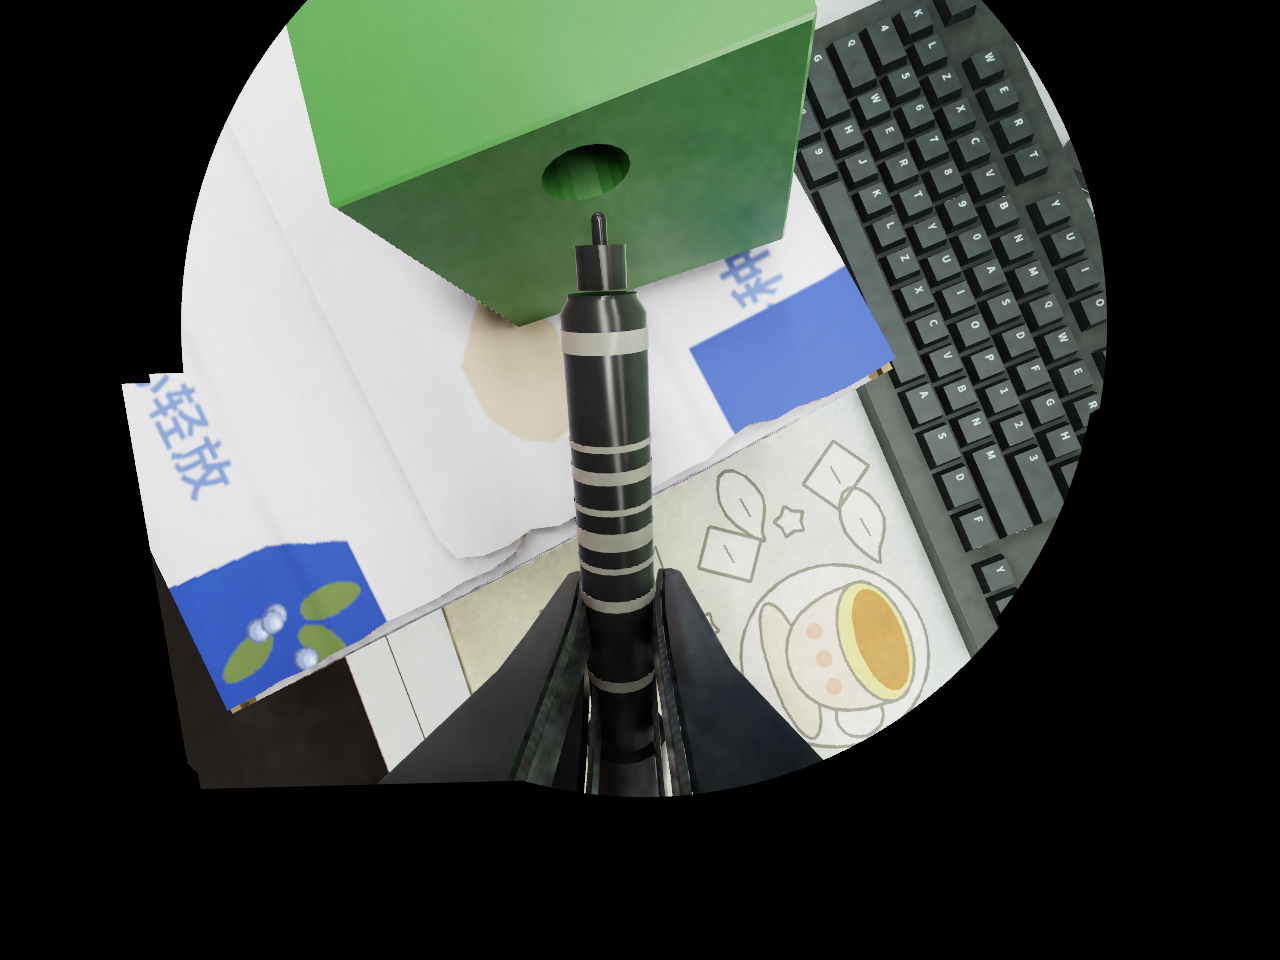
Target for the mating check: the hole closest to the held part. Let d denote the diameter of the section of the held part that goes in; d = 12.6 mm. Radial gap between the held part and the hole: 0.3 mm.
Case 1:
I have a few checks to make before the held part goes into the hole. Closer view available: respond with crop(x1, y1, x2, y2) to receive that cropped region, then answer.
crop(330, 0, 850, 520)
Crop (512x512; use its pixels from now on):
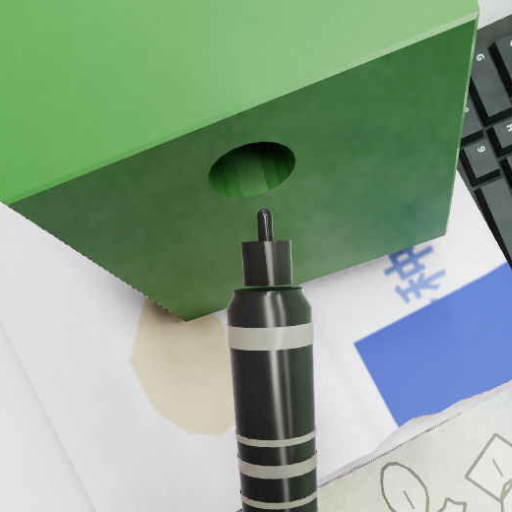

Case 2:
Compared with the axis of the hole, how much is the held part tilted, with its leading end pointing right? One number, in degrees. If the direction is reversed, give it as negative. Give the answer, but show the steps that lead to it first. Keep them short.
Leading end at (264, 208)
30 mm back along its center line: (275, 421)
If it were straight, that would be at (320, 420)
The difference has a component of 46.5 px left
At about 6.93 px/mm, that's 46.5 / 6.93 = 6.7 mm
Its back end leans asin(6.7 / 30) = 13° that way, so its leading end points right
Answer: 13

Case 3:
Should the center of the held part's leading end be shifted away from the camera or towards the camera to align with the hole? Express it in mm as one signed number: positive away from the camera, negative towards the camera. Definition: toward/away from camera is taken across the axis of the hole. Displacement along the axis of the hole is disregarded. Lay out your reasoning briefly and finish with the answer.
Leading end at (264, 208), hole at (252, 171)
Gap along the axis ≈ 9.3 mm
Pushed straight in, it lands at (247, 143)
Its miss has a component of 27.9 px towards the camera
Scale that way ≈ 4.17 px/mm
Offset = 27.9 / 4.17 = 6.7 mm
Answer: 6.7

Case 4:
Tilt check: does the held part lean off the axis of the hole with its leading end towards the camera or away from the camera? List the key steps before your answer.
If it were straight, the held part would be seen about 63° from end-on
It's seen about 87° from end-on
Its back end leans 87 - 63 = 24° away from the camera, so its leading end points towards the camera
Answer: Towards

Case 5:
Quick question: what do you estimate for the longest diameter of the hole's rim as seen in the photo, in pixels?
90 px

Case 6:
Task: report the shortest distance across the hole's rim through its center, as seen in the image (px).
51 px

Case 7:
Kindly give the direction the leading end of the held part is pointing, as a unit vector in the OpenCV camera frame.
[-0.03, -0.93, -0.36]

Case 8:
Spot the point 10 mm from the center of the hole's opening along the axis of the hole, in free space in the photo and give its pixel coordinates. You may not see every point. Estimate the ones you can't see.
(269, 235)
